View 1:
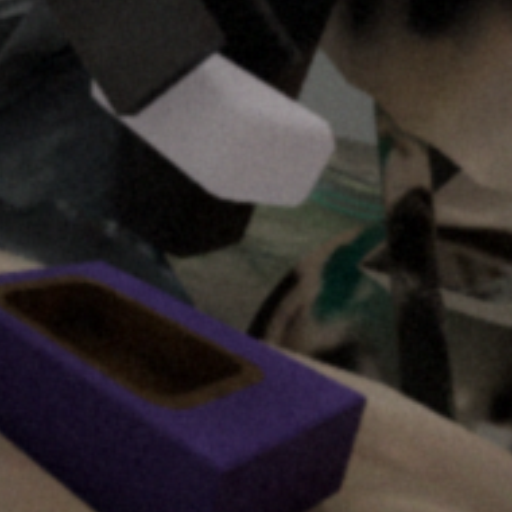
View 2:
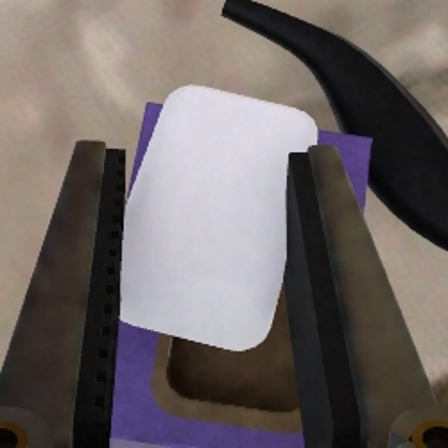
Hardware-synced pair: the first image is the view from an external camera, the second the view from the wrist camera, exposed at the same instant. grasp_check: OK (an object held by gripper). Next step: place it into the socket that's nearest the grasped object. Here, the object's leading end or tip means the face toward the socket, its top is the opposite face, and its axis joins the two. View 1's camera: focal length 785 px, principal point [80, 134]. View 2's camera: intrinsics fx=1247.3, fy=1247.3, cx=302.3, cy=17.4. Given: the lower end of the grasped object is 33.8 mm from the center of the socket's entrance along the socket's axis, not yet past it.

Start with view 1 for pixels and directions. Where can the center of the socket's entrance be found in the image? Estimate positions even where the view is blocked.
[118, 330]
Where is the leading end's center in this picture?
[188, 150]
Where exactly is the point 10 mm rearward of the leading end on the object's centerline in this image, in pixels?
[213, 102]
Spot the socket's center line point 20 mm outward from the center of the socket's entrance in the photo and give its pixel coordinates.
[144, 225]
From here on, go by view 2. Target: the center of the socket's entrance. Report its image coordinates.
[250, 295]
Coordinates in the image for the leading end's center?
[213, 237]
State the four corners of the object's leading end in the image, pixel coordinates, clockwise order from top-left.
[173, 129], [310, 162], [258, 361], [103, 322]
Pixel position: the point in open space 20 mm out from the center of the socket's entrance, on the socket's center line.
[258, 266]
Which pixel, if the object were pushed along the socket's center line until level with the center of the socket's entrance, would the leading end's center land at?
[206, 290]
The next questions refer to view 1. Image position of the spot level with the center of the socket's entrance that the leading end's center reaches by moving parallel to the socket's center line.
[146, 323]
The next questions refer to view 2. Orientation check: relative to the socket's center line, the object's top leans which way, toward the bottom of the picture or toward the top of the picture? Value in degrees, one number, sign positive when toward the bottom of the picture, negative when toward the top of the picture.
-14.6
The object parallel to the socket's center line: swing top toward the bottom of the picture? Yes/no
Yes
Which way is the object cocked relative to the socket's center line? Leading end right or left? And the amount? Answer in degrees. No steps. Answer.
Left, 0.4°
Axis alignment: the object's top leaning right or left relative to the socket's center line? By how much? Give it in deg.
Right, 0.4°
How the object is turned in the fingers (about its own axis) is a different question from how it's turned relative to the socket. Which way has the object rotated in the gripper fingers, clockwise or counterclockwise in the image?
Clockwise
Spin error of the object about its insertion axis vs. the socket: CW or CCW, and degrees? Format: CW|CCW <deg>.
CW 6.4
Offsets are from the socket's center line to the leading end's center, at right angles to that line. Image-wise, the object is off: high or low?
High
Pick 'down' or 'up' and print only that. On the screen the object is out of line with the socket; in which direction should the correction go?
down
